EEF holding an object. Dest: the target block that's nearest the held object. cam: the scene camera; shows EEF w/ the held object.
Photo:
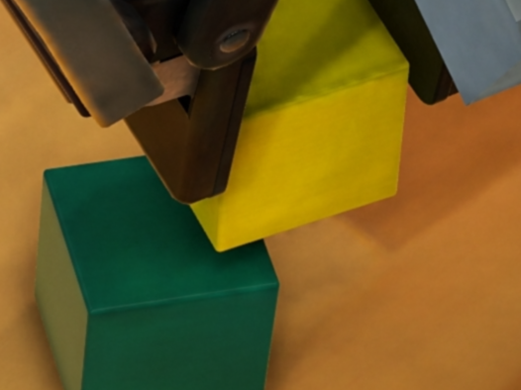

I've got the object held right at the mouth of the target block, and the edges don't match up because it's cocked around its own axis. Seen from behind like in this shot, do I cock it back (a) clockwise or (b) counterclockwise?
a

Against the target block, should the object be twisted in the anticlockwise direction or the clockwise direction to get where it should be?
clockwise

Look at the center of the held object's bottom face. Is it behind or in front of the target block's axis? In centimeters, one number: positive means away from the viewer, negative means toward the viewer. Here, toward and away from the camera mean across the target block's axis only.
0.91

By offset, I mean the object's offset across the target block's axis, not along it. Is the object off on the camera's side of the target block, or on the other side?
the other side

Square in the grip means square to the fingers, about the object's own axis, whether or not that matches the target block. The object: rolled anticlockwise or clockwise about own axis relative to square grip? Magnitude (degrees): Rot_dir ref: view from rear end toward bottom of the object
Clockwise, 6 degrees

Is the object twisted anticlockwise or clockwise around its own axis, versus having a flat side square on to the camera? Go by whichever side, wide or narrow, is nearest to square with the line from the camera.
Anticlockwise

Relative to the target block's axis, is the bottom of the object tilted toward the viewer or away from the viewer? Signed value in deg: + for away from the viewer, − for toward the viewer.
2

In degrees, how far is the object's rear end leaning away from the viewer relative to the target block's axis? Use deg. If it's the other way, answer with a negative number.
-2

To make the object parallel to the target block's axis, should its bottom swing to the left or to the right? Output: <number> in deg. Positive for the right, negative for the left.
-3

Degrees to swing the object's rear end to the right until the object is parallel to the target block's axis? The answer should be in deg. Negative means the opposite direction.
3

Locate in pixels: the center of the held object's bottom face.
(266, 157)

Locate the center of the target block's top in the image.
(160, 225)

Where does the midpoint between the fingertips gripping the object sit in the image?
(299, 111)

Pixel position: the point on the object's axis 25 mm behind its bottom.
(273, 42)

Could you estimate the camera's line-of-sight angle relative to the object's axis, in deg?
42 degrees

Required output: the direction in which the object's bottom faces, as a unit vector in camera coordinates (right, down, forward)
[-0.01, 0.67, 0.74]

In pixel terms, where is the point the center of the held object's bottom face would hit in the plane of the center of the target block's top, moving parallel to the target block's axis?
(261, 192)

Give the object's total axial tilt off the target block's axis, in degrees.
3 degrees
